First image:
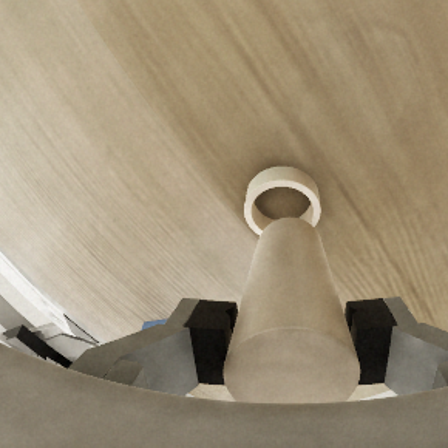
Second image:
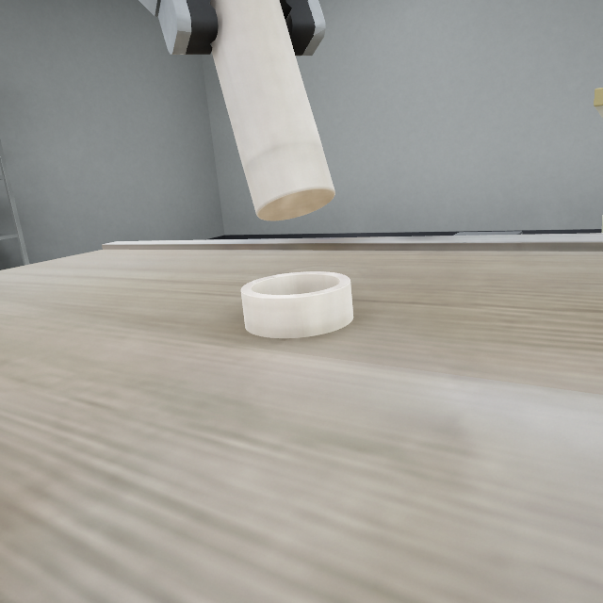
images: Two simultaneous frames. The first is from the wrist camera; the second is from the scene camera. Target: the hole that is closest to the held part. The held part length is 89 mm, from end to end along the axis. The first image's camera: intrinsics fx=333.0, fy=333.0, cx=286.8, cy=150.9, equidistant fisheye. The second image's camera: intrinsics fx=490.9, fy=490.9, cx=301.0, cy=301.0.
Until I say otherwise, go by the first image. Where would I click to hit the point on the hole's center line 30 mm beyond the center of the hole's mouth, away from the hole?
(281, 252)
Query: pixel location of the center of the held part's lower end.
(289, 247)
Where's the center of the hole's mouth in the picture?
(282, 212)
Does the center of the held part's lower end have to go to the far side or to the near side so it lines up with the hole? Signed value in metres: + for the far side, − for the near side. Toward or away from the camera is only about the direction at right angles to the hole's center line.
+0.0009
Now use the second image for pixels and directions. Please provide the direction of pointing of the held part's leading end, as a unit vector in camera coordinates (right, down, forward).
[0.27, 0.96, -0.11]
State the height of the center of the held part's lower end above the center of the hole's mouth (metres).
0.0276 m
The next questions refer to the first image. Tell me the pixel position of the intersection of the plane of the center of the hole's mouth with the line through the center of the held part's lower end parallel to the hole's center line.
(289, 211)
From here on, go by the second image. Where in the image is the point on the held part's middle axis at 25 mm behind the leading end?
(278, 141)
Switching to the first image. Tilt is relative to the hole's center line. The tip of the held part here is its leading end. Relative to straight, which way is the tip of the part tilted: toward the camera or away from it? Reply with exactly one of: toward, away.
away
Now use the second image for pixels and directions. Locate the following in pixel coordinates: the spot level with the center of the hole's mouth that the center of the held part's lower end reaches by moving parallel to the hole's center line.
(303, 281)
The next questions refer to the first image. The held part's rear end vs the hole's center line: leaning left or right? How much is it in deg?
Left, 1°
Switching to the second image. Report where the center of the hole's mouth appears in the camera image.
(295, 283)
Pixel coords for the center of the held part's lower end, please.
(296, 206)
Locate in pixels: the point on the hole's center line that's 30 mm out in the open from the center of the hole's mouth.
(287, 200)
